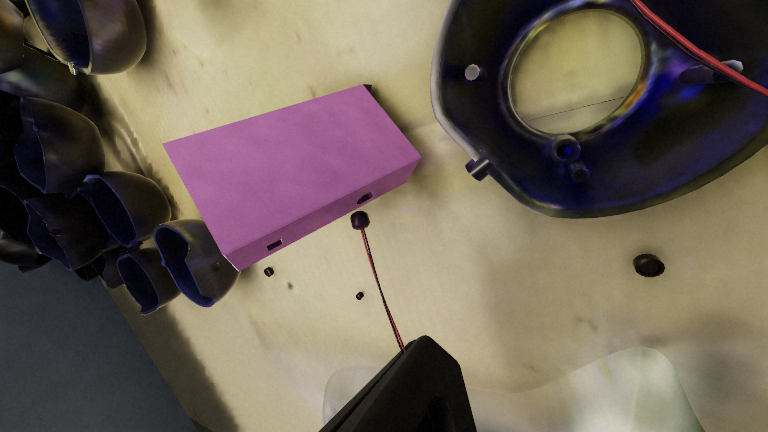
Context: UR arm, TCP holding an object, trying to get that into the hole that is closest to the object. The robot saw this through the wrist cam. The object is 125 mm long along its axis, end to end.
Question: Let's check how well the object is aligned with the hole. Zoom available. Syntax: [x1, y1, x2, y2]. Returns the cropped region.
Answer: [320, 180, 430, 290]
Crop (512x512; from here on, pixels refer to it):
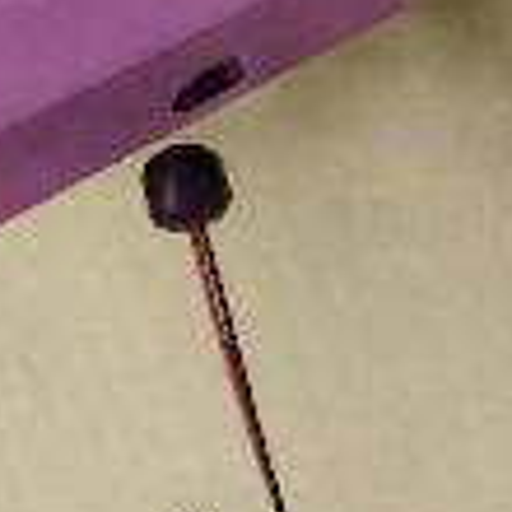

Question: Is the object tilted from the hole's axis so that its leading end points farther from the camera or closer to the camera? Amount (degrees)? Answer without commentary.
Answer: Farther, 12°

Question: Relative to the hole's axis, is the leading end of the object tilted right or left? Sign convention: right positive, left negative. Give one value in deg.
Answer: 15

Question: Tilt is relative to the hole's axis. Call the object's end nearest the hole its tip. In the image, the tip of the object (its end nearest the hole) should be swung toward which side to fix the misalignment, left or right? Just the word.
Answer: left

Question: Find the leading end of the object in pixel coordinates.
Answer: x=179, y=157

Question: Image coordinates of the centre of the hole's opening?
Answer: x=214, y=81

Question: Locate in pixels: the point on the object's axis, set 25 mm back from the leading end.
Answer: x=281, y=476

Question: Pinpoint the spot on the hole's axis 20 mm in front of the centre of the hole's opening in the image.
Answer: x=366, y=292

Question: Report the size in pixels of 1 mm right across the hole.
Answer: 13.0

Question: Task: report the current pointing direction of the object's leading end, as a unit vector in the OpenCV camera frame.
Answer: [-0.31, -0.86, 0.40]

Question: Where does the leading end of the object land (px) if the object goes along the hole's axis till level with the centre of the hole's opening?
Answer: x=152, y=119

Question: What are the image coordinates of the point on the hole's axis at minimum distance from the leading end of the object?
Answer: x=241, y=119
